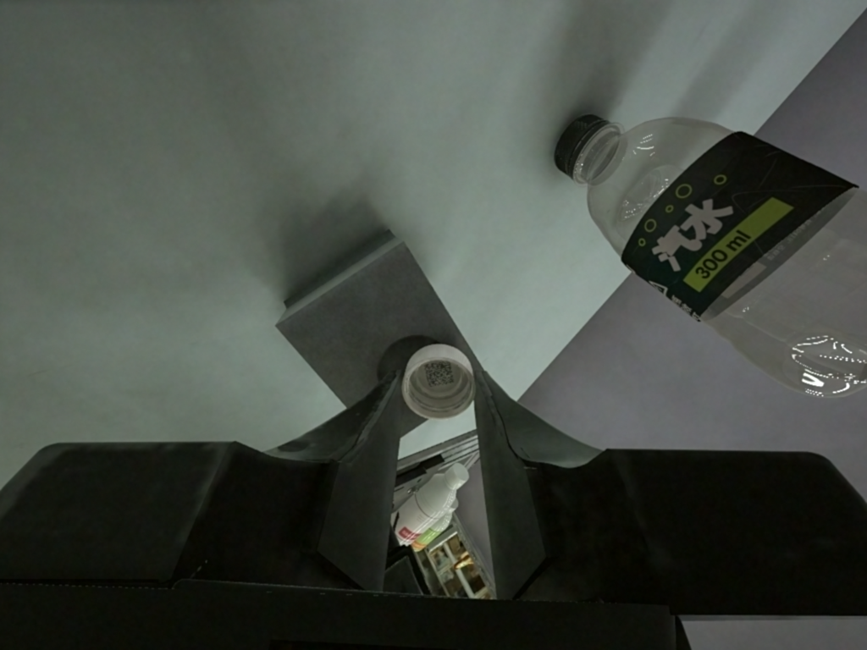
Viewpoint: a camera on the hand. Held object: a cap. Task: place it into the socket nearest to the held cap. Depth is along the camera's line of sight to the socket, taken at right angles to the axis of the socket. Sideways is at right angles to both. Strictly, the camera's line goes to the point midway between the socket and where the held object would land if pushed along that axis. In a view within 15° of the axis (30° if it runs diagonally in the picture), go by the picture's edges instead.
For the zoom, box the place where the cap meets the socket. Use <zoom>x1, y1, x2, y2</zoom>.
<zoom>360, 280, 570, 490</zoom>
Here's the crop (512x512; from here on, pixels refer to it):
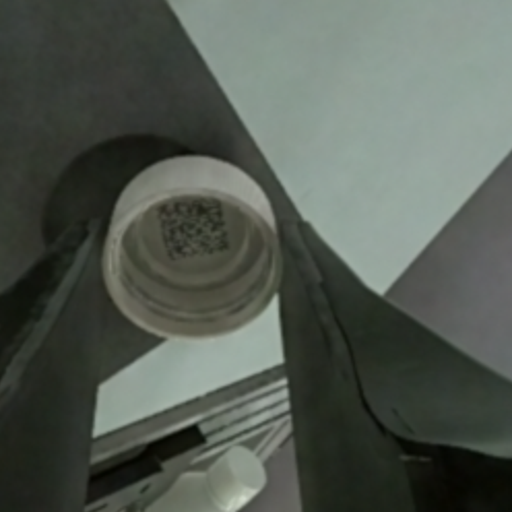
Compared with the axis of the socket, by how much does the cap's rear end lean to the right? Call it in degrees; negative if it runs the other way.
-15
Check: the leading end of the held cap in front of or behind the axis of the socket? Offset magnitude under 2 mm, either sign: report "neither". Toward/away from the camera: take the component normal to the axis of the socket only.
behind
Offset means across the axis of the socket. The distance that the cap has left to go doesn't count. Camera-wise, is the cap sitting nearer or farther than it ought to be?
farther
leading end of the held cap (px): (193, 225)
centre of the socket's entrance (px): (134, 220)
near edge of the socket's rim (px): (95, 144)
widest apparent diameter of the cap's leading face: 159 px
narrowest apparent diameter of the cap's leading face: 138 px
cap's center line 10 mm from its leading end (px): (192, 254)
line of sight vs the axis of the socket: 27°
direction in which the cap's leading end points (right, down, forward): [0.03, -0.38, 0.93]
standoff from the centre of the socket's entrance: 4.1 mm
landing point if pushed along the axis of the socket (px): (188, 216)
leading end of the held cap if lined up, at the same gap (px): (138, 230)
